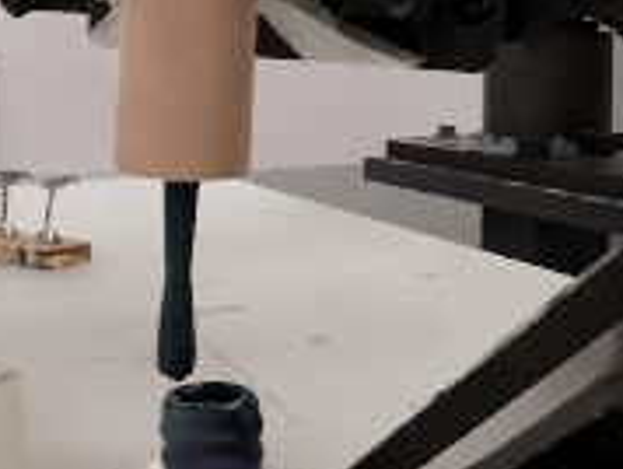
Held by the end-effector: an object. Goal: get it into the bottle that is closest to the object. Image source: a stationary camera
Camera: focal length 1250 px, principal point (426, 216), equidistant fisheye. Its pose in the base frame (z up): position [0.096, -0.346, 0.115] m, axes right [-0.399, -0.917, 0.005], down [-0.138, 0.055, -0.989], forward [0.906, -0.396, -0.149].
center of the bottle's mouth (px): (209, 393)
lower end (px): (175, 378)
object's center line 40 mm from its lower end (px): (188, 33)
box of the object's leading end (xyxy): [156, 372, 193, 385]
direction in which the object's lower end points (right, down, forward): [-0.08, 0.97, 0.21]
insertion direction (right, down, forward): [-0.01, 0.99, 0.15]
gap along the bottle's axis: 1.3 mm
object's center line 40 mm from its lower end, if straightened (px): (166, 32)
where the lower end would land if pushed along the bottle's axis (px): (175, 389)
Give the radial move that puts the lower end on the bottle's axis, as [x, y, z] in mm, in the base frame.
[-3.1, -3.3, 0.0]
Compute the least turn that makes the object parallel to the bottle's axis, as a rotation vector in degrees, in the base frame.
[-2, 5, 0]
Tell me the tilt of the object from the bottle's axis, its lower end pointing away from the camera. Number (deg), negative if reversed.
4
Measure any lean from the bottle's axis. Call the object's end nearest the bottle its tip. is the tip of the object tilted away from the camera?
yes
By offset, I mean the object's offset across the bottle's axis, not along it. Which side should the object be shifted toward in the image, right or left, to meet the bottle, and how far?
Right, 3.9 mm
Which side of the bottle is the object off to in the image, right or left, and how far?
Left, 3.9 mm
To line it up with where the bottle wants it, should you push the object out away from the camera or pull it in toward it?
Pull in
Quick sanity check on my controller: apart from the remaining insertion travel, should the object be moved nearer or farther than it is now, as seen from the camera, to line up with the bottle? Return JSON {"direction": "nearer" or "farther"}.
{"direction": "nearer"}
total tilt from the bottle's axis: 6 degrees
